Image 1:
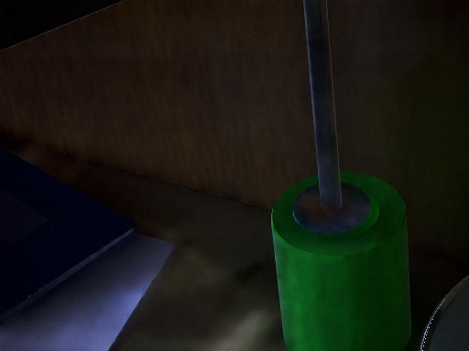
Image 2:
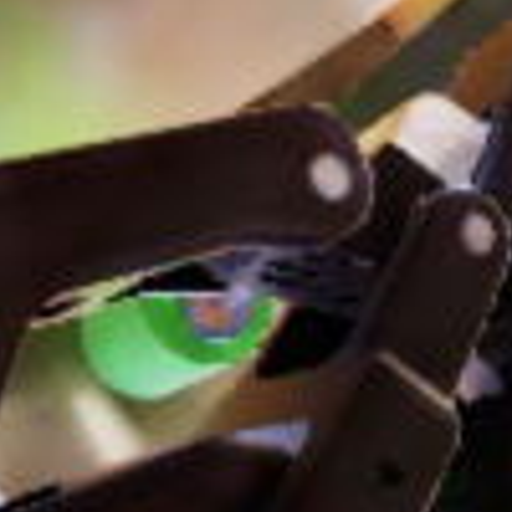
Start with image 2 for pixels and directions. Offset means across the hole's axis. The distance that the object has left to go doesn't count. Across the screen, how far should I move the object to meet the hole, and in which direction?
0.9 mm to the left
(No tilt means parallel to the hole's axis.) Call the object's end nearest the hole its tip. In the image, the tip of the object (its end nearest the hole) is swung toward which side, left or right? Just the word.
left
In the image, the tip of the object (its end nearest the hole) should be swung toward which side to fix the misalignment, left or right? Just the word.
right
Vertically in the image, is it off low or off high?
Low
